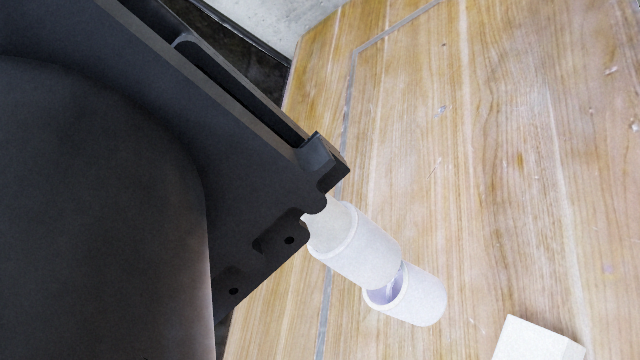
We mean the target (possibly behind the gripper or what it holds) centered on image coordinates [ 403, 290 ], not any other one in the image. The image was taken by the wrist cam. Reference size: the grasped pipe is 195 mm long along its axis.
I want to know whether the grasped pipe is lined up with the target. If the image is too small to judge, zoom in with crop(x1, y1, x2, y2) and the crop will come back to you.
crop(240, 160, 440, 360)
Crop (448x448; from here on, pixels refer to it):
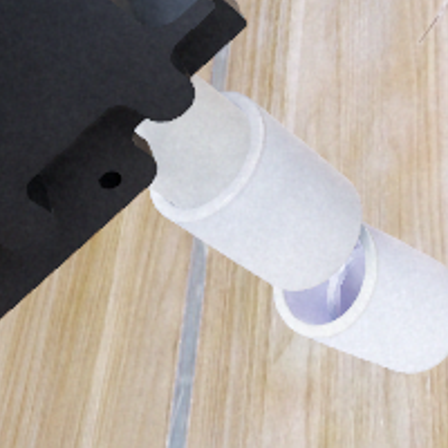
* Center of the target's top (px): (366, 292)
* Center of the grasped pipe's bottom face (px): (307, 229)
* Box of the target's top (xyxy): [326, 245, 409, 342]
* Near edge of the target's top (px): (405, 311)
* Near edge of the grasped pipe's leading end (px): (355, 250)
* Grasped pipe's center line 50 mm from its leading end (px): (185, 140)
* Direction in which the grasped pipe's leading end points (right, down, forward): [0.64, 0.52, 0.57]
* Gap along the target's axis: 30 mm
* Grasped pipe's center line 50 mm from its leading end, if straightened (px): (170, 162)
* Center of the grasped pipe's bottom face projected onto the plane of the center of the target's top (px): (373, 261)

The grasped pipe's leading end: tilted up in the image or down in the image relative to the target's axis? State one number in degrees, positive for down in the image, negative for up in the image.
7

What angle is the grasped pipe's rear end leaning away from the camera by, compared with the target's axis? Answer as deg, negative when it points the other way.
-1

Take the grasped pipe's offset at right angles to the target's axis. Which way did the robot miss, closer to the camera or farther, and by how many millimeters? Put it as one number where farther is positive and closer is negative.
+2 mm

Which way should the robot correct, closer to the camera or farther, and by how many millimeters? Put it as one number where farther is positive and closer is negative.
-2 mm
